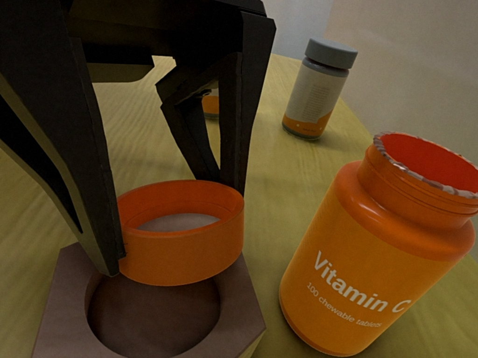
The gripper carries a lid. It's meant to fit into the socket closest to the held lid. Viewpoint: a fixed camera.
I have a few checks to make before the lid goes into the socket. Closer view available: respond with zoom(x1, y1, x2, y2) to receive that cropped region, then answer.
zoom(40, 88, 310, 358)
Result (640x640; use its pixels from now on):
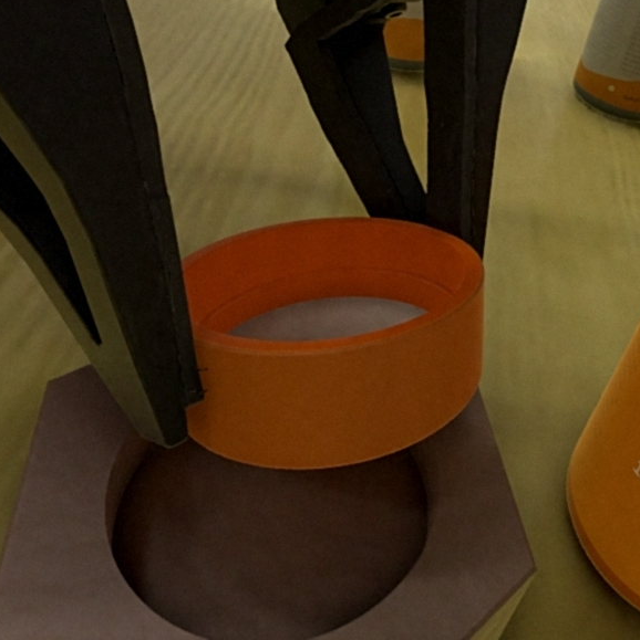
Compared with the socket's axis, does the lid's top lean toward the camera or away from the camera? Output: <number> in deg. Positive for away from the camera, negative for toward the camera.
18
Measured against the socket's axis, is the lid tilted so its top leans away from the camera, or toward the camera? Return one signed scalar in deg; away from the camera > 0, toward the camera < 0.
18
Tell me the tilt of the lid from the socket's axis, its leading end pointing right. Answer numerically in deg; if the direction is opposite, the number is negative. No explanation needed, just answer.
10
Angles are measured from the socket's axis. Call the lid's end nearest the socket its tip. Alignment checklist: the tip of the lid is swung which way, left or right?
right
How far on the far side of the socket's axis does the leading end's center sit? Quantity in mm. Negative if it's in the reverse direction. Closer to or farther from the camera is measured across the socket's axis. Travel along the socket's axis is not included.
12
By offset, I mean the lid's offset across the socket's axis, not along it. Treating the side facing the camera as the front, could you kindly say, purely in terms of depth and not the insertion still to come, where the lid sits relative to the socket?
Behind it
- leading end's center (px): (333, 370)
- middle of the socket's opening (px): (284, 470)
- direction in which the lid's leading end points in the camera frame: [0.00, 0.94, 0.34]
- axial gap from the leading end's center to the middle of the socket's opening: 11 mm
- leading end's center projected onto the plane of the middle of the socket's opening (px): (328, 409)
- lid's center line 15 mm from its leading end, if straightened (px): (343, 307)
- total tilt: 21 degrees
